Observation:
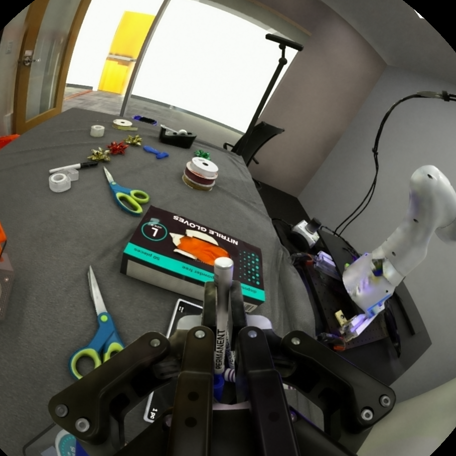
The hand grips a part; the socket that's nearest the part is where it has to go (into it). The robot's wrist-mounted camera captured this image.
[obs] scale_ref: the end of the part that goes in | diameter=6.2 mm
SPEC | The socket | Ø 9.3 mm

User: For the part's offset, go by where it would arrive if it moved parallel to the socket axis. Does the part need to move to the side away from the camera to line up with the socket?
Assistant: Yes
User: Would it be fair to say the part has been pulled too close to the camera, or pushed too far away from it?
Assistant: pulled
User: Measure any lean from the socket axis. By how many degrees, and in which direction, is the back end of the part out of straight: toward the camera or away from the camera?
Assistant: 6°, toward the camera
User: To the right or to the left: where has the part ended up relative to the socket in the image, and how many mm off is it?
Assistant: To the right, 2.0 mm
